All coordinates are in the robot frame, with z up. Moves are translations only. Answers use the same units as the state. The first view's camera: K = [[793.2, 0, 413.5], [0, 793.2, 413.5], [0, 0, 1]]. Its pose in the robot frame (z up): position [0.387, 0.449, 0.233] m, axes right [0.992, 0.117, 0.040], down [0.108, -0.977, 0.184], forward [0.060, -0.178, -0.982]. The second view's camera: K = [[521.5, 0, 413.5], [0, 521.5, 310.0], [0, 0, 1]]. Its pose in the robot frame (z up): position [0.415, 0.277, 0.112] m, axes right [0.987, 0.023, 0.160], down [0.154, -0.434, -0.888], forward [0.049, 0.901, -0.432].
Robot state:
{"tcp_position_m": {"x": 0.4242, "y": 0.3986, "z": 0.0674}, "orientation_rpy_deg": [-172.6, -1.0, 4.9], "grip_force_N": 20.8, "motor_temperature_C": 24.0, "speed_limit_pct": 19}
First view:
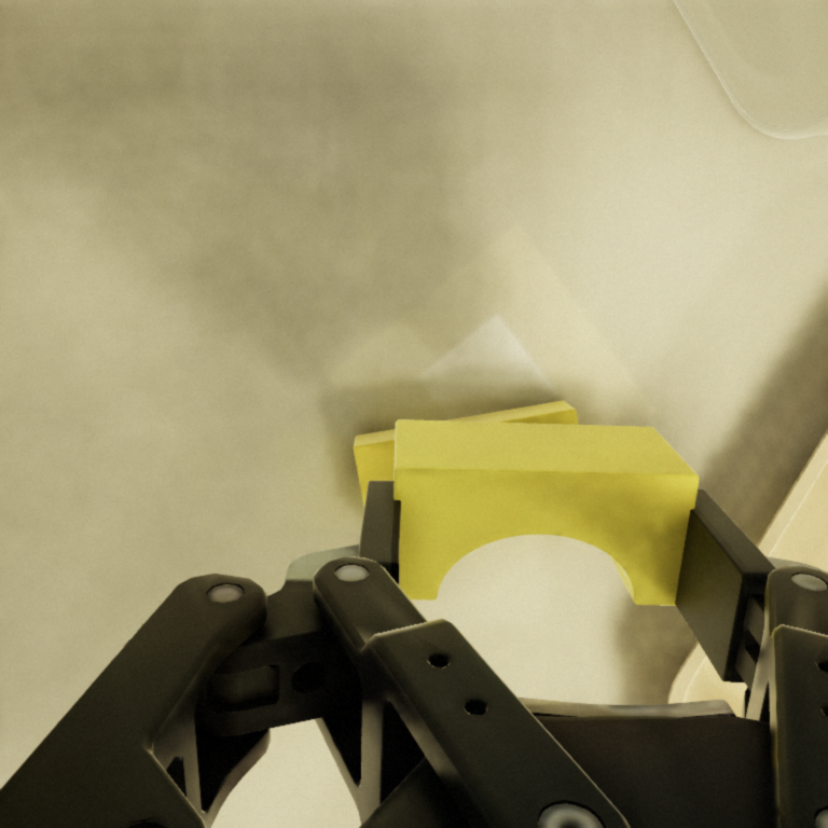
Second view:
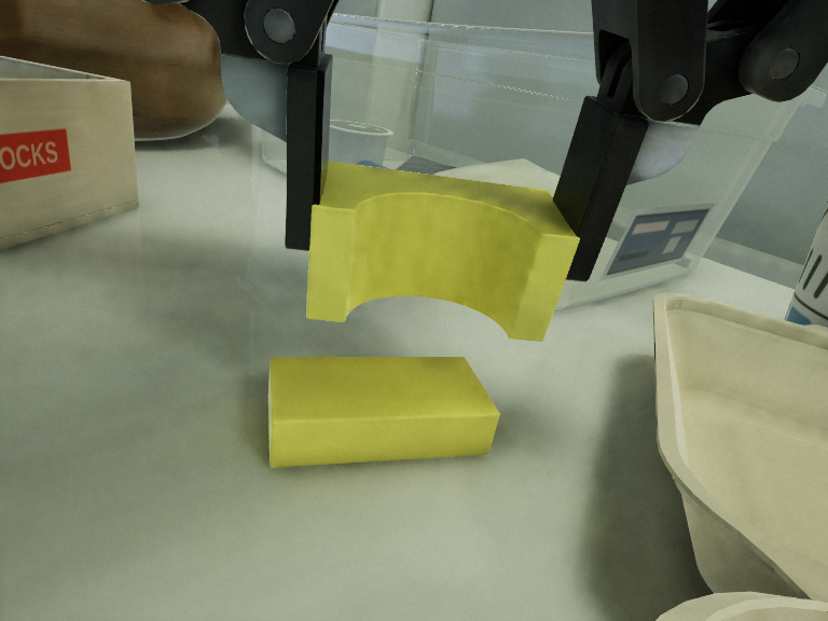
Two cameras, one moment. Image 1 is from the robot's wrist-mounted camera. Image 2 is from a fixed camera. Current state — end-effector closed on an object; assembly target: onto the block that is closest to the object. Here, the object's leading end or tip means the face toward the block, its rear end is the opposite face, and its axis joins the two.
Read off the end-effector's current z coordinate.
0.0674

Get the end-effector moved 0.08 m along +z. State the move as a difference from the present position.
{"x": 0.0000, "y": 0.0000, "z": 0.0800}
